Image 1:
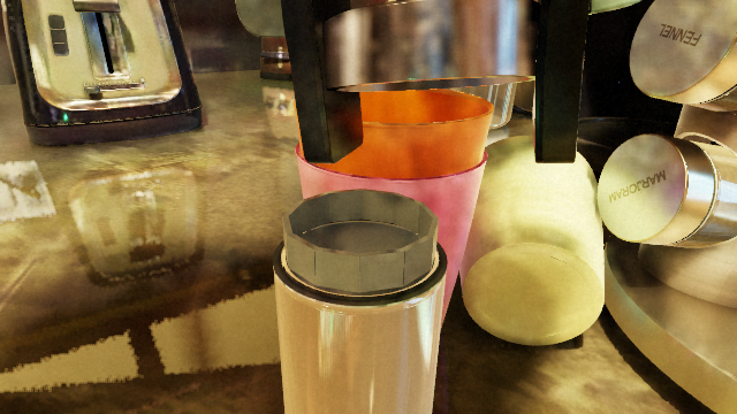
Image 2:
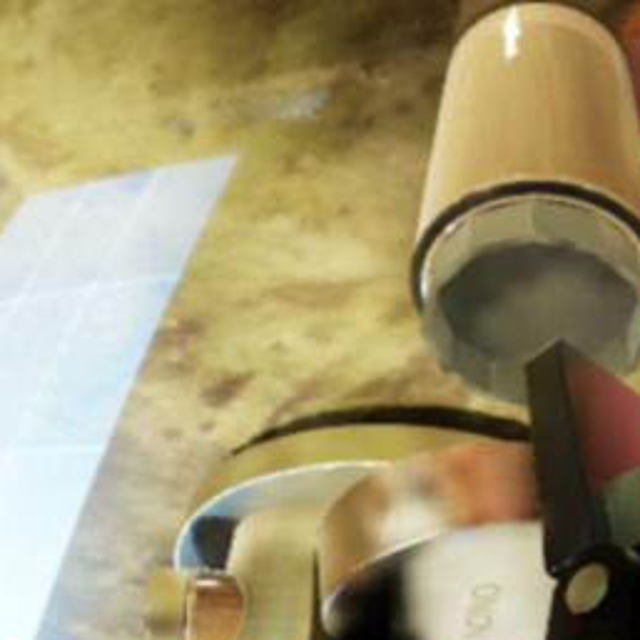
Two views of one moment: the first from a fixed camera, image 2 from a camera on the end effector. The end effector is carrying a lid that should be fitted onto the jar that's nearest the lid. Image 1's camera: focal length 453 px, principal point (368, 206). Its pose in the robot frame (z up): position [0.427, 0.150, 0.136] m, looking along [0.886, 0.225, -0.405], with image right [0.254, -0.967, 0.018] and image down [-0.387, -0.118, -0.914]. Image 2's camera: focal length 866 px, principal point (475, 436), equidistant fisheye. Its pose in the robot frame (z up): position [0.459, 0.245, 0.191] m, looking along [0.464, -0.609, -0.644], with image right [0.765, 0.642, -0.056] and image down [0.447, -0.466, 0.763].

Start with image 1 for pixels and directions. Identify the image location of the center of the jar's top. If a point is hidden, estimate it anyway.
(360, 217)
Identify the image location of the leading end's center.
(431, 85)
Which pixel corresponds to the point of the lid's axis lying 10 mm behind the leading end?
(430, 34)
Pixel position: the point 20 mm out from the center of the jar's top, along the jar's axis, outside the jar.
(361, 136)
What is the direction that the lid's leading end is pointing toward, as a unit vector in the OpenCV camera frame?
[0.05, 0.98, 0.21]
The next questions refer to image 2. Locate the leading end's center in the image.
(466, 534)
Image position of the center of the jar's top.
(537, 329)
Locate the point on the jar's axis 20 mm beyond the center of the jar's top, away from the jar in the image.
(536, 423)
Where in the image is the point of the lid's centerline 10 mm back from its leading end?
(478, 594)
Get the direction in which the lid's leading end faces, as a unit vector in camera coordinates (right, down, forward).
[-0.16, -0.77, 0.62]
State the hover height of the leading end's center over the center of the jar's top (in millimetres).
32.0 mm
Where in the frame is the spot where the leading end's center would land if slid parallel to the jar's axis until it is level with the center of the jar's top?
(478, 376)
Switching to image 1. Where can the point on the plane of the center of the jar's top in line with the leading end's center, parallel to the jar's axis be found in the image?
(421, 224)
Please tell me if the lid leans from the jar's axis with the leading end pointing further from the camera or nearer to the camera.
Nearer
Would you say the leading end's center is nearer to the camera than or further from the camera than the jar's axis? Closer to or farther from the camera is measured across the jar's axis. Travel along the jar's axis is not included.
Nearer
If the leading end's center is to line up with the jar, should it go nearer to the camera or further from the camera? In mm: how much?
Further, 2.6 mm
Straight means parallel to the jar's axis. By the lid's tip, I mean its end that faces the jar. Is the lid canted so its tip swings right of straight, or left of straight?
Right
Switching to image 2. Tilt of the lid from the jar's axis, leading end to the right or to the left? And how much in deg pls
Left, 12°
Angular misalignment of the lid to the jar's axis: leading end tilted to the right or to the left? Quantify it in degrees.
Left, 12°
